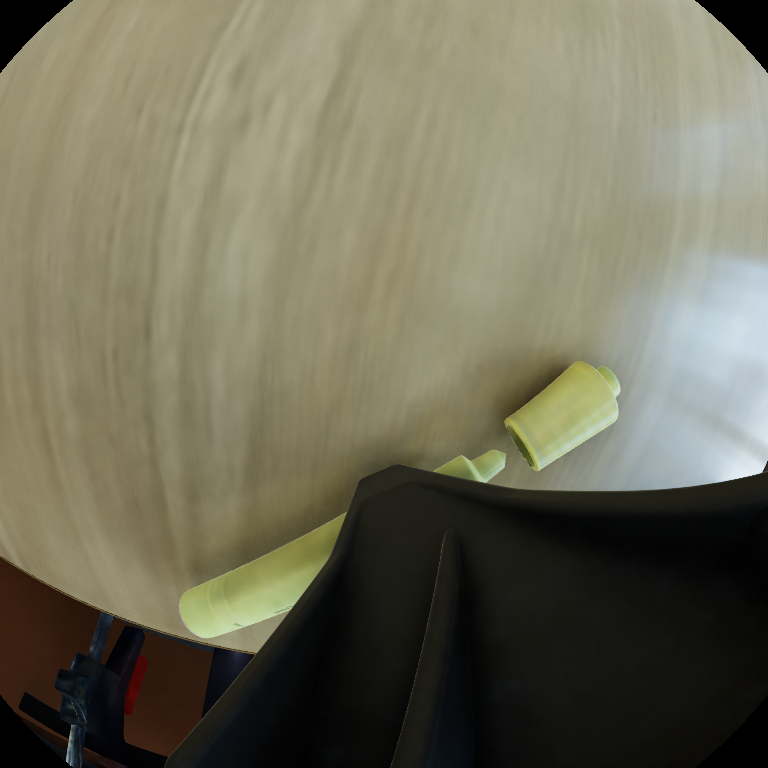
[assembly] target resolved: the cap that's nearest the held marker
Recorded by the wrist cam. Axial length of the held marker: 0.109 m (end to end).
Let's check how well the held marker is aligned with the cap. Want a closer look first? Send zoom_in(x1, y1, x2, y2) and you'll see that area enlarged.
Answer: zoom_in(450, 400, 550, 500)
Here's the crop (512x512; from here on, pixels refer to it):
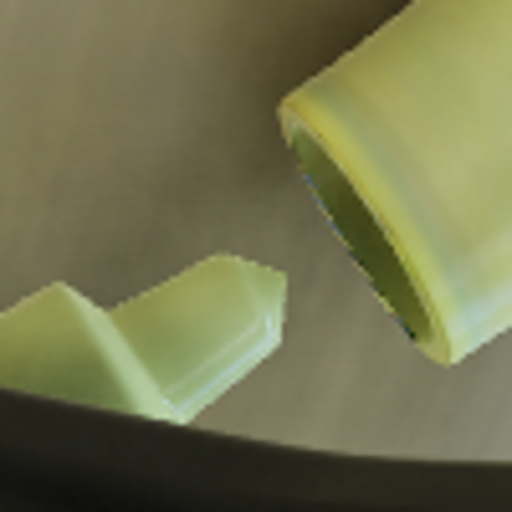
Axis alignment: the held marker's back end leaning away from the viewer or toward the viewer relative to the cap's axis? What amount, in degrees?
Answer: 1° toward
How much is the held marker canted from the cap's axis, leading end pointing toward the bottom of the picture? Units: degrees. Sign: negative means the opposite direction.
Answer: -1
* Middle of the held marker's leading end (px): (285,273)
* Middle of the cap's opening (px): (362,235)
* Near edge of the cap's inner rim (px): (379,224)
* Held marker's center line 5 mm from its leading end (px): (196,334)
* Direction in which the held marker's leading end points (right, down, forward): [0.83, -0.56, -0.08]
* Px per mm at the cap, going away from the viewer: 2.9
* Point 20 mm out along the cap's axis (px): (15,457)
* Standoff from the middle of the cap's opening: 4.5 mm
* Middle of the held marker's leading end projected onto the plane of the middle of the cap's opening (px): (365,220)
